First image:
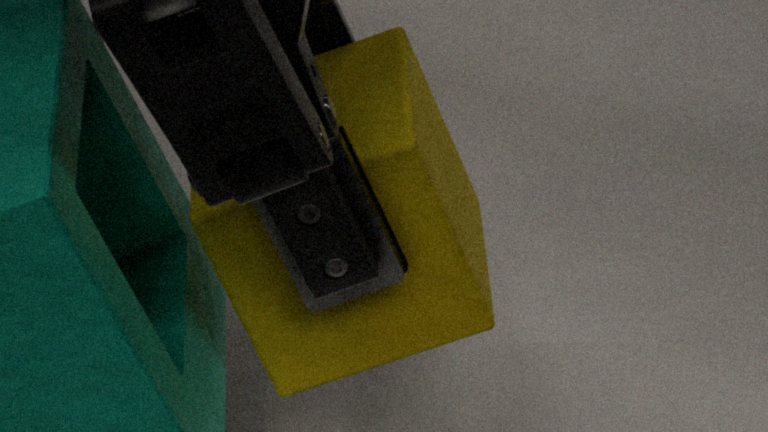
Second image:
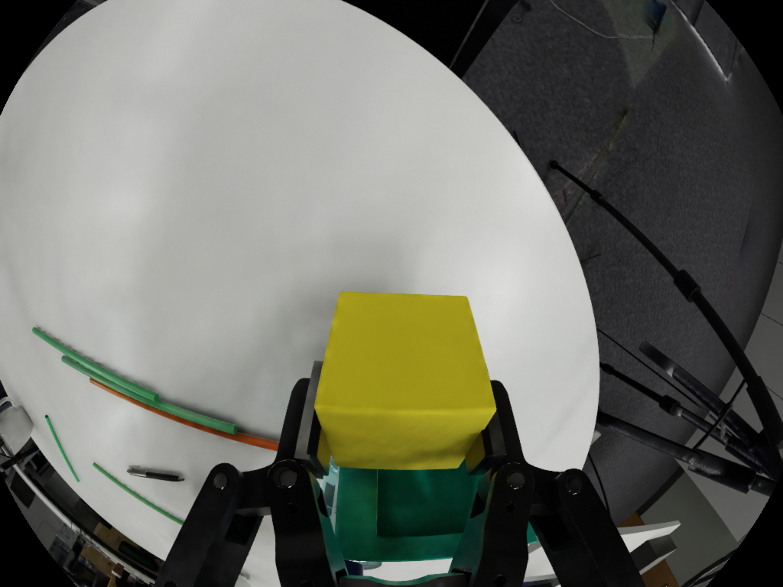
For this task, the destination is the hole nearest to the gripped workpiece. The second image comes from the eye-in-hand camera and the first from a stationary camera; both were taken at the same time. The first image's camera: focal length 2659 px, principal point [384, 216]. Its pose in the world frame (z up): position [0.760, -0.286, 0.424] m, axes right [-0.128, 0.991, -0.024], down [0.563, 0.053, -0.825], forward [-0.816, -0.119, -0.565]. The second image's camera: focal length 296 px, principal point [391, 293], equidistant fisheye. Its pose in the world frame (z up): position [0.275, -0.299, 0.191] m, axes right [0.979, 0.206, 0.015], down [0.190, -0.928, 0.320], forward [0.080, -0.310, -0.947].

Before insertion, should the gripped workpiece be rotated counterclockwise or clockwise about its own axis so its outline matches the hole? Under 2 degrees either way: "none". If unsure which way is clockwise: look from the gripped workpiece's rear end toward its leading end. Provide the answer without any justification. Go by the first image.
none
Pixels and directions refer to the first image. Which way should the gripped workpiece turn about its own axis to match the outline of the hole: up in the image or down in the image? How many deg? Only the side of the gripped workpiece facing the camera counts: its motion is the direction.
Down, 1.1 degrees
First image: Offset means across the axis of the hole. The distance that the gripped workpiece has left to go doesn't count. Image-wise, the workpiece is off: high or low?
Low
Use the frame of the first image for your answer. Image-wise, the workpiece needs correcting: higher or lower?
Higher
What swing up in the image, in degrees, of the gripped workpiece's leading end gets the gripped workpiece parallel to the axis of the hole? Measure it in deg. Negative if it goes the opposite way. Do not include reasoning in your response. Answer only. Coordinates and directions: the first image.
-0.8
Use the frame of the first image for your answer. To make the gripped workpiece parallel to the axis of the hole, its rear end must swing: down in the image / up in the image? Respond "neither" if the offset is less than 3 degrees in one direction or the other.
neither
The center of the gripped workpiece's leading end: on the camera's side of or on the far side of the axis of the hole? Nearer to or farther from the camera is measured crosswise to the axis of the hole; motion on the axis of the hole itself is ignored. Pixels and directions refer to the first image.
Far side
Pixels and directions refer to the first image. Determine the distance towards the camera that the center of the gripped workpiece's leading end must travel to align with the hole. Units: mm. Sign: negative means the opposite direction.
+28.1
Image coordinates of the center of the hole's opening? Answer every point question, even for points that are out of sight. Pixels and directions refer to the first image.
[134, 215]
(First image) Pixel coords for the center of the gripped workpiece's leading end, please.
[235, 247]
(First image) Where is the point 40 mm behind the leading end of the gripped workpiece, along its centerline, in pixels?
[407, 188]
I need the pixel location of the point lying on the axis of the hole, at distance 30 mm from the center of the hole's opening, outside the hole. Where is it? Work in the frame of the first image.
[267, 167]
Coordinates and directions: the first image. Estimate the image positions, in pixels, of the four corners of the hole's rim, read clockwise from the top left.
[86, 56], [187, 239], [183, 379], [75, 189]
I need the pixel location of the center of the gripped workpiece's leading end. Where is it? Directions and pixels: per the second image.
[397, 417]
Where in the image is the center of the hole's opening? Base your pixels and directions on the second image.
[435, 479]
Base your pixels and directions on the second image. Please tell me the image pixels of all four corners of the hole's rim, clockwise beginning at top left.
[378, 428], [482, 425], [498, 527], [376, 536]
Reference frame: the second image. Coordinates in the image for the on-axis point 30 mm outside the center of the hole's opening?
[449, 457]
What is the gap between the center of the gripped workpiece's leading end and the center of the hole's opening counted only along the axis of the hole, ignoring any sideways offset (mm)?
11.2 mm
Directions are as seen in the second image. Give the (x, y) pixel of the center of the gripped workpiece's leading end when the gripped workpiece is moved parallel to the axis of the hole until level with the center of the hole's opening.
[396, 427]
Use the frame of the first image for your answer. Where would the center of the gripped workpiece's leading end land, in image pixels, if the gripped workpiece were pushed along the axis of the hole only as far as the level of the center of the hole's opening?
[188, 264]
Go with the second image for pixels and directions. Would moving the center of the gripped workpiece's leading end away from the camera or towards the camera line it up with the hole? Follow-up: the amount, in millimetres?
Towards, 19.8 mm
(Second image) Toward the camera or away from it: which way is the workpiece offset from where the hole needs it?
Away
